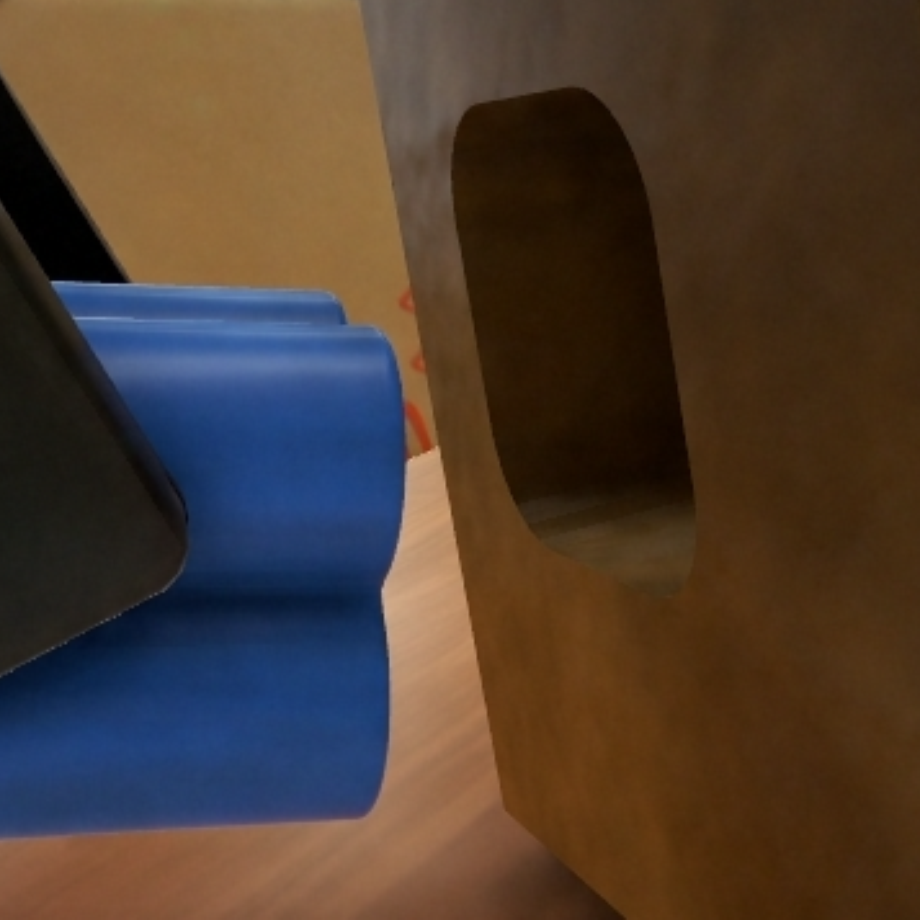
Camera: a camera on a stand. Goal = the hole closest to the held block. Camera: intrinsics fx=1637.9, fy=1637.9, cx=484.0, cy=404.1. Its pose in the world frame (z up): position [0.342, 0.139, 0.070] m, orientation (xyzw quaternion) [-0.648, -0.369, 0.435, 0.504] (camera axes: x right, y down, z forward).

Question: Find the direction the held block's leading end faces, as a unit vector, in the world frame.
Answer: [0.07, 0.97, -0.23]
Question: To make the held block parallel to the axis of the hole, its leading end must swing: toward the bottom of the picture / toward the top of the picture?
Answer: up
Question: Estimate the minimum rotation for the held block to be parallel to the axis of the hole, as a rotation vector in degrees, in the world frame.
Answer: [13, 0, 4]
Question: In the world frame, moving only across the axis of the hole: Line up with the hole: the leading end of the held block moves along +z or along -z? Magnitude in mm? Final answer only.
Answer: +z, 10.6 mm
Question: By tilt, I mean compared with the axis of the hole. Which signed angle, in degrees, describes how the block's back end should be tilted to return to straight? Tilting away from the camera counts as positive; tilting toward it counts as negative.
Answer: -2.3°
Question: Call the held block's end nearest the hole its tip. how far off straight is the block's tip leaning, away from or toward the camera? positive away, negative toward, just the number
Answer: -2.3°
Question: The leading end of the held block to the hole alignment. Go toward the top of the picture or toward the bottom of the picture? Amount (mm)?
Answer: up, 11.4 mm
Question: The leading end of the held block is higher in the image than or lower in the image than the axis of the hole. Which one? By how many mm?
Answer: lower, 11.4 mm
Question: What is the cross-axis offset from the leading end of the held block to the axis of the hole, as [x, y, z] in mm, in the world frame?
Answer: [-6.2, 0.0, 10.6]
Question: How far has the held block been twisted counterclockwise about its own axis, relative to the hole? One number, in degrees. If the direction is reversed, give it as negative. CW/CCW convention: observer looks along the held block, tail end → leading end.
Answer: -5.4
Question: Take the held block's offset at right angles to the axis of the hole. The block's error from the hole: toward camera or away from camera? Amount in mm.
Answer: Toward camera, 4.7 mm.
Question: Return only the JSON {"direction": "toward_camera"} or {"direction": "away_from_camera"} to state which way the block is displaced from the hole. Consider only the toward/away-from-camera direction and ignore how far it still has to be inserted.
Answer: {"direction": "toward_camera"}
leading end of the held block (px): (347,540)
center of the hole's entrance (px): (559,339)
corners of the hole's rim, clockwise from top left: (436,111), (630,75), (714,625), (508,530)
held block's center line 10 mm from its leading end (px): (214,541)
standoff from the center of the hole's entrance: 22.6 mm
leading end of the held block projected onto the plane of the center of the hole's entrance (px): (615,470)
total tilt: 14.0°
